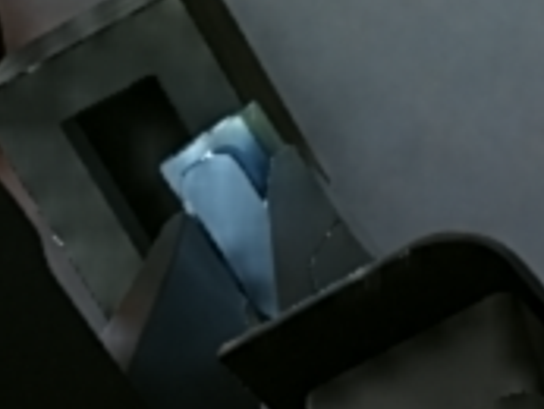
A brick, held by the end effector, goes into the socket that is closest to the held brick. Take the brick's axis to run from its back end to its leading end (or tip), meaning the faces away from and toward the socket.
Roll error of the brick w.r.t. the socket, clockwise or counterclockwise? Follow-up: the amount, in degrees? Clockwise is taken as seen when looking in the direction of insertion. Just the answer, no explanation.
6° counterclockwise
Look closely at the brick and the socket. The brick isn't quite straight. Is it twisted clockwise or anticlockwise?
anticlockwise
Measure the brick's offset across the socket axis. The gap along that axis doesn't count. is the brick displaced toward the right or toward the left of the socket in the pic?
toward the right
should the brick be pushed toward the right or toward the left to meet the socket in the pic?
toward the left
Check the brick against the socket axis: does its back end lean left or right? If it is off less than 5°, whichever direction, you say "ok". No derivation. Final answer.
left
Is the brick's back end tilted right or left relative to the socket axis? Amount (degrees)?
12° left
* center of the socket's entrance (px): (157, 185)
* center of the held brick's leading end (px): (270, 209)
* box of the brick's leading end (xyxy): [176, 100, 368, 316]
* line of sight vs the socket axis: 24°
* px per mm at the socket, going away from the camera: 5.6
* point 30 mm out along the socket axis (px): (130, 265)
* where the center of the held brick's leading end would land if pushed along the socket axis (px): (271, 198)
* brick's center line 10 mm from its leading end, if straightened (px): (267, 235)
